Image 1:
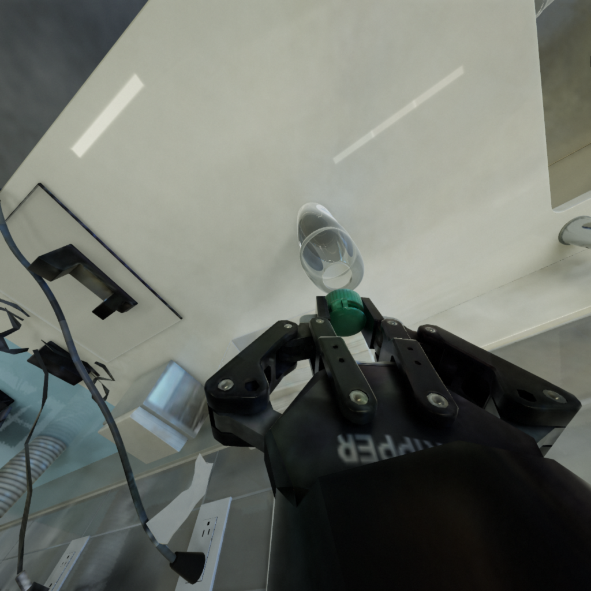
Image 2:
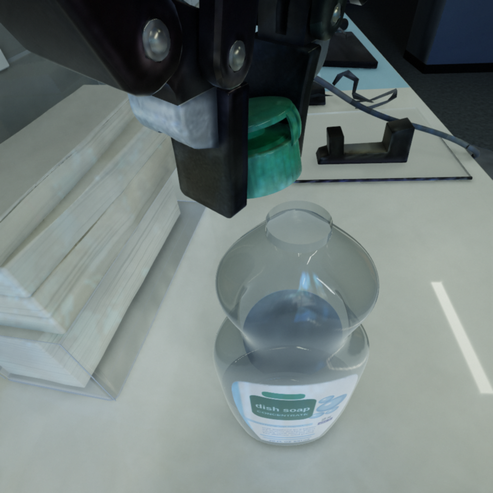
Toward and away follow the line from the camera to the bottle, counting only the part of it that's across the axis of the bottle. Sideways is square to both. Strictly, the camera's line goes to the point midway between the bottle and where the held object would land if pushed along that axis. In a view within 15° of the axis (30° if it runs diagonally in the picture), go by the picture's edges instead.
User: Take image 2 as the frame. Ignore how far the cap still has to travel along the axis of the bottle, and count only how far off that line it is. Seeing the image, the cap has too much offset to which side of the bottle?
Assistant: The left

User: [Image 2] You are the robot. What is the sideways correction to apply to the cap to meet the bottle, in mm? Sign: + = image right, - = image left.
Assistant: +14 mm

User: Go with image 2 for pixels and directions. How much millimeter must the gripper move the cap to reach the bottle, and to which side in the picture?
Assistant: 14 mm to the right

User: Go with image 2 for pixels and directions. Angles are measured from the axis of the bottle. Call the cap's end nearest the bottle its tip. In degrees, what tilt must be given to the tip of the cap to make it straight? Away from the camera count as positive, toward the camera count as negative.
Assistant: +6.3°

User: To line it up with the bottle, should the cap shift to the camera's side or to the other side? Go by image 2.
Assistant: the camera's side

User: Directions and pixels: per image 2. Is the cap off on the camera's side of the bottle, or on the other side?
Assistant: the other side

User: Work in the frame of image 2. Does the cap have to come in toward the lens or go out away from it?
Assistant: in

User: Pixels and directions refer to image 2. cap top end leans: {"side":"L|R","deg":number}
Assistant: {"side":"L","deg":8.9}

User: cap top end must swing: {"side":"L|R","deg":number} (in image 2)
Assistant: {"side":"R","deg":8.9}
